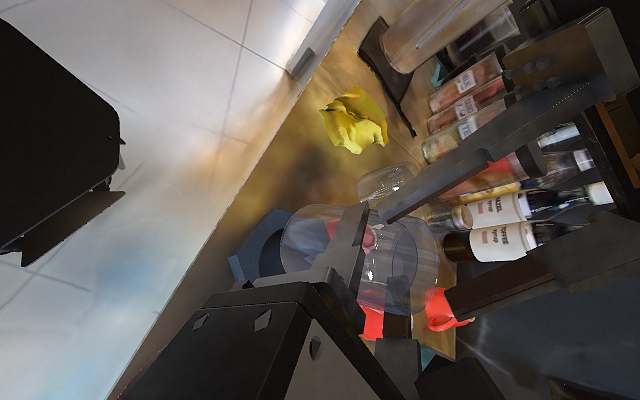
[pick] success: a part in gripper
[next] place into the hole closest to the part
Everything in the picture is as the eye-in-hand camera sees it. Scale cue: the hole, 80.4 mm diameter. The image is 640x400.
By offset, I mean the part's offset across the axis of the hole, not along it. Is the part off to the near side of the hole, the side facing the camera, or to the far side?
far
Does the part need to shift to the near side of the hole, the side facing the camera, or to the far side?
near
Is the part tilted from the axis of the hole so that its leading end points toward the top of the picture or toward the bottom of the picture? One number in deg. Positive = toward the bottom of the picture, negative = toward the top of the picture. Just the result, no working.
-12.9
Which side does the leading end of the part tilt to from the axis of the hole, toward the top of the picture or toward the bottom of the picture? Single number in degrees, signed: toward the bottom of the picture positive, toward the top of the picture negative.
-12.9
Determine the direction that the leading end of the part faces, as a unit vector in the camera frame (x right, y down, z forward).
[-0.60, 0.04, 0.80]
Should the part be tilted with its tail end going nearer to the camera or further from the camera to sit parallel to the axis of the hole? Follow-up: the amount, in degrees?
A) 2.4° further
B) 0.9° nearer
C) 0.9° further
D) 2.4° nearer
D
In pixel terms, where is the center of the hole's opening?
(295, 263)
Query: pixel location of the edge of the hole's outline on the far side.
(326, 258)
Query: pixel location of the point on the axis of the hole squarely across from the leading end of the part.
(313, 261)
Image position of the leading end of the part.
(315, 244)
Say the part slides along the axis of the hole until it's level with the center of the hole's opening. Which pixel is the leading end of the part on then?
(298, 247)
